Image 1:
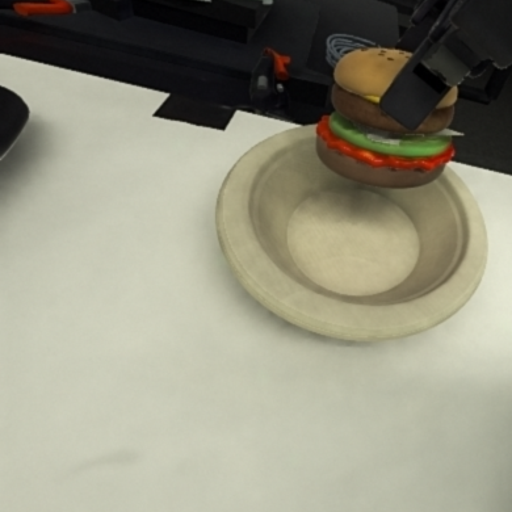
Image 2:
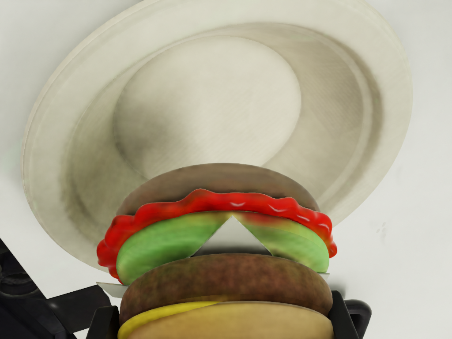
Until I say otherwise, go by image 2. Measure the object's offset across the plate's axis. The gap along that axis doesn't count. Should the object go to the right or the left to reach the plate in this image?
The right
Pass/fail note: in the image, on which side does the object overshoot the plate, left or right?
Left
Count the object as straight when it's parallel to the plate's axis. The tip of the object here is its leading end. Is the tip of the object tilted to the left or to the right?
The tip is tilted to the right.
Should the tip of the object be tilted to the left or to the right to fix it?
The tip should be tilted to the left.
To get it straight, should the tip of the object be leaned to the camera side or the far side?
Lean it 4° to the far side.
